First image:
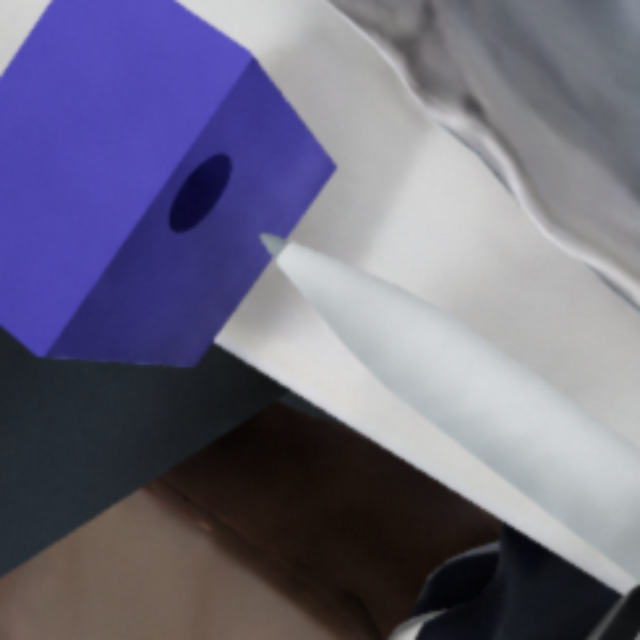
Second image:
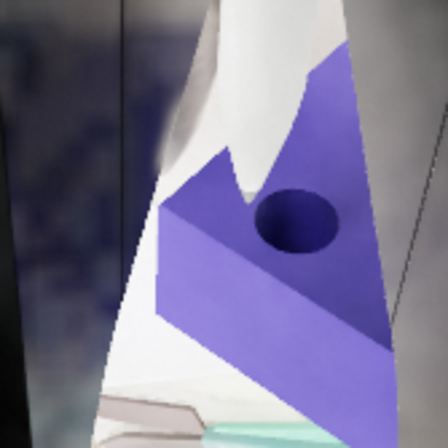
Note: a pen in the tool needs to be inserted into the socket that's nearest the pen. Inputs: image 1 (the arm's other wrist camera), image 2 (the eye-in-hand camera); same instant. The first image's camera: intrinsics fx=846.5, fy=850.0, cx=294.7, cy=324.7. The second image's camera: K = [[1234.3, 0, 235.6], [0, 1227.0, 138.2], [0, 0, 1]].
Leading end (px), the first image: (261, 234)
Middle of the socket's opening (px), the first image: (200, 194)
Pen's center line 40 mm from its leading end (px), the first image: (565, 462)
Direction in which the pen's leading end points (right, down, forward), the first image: [-0.77, -0.59, 0.23]
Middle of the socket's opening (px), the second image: (296, 220)
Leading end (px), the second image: (248, 201)
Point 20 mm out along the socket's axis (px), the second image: (311, 121)
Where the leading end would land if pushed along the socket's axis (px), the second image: (241, 268)
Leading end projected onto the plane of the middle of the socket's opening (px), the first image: (168, 166)

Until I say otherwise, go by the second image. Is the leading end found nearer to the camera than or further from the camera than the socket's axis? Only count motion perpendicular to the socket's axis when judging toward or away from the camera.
Nearer

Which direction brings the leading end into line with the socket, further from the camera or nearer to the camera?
Further

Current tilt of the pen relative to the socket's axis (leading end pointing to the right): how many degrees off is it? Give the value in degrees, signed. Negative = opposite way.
0

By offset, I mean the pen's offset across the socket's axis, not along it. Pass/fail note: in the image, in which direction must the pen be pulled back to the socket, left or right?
Right

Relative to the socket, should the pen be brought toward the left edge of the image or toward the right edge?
It should be brought toward the right edge.

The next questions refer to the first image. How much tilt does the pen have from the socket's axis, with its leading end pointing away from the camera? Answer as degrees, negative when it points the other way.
0
